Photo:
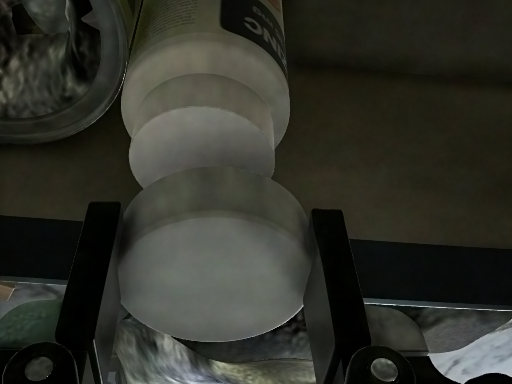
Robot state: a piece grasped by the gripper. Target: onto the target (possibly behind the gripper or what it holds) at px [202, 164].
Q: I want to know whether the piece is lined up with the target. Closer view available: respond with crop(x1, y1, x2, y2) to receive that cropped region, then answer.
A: crop(60, 20, 350, 310)
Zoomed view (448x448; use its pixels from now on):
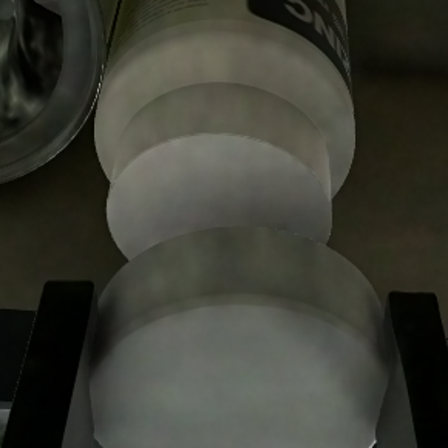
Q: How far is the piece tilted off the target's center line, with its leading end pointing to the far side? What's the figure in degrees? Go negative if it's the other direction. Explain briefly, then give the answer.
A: If it were straight, the piece would be seen about 51° from end-on
It's seen about 46° from end-on
Its back end leans 51 - 46 = 5° to the near side, so its leading end points to the far side
Final answer: 5
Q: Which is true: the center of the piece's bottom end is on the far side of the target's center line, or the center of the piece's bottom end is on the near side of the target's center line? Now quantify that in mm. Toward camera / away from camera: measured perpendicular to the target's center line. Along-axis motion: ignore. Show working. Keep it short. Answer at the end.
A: Leading end at [240, 336], target at [220, 222]
Gap along the axis ≈ 26.0 mm
Pushed straight on, it lands at [245, 225]
Its miss has a component of 1.3 px to the far side
Scale that way ≈ 3.95 px/mm
Offset = 1.3 / 3.95 = 0.3 mm
Final answer: 0.3 mm to the far side
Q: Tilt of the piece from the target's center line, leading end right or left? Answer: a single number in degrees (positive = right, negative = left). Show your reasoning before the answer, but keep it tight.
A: Leading end at [240, 336]
10 mm back along its center line: [239, 382]
If it were straight, that would be at [238, 386]
The difference has a component of 1.1 px right
At about 6.46 px/mm, that's 1.1 / 6.46 = 0.2 mm
Its back end leans asin(0.2 / 10) = 1° that way, so its leading end points left
Final answer: -1
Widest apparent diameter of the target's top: 225 px
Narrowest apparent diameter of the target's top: 160 px
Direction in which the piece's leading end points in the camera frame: [-0.04, -0.67, 0.74]
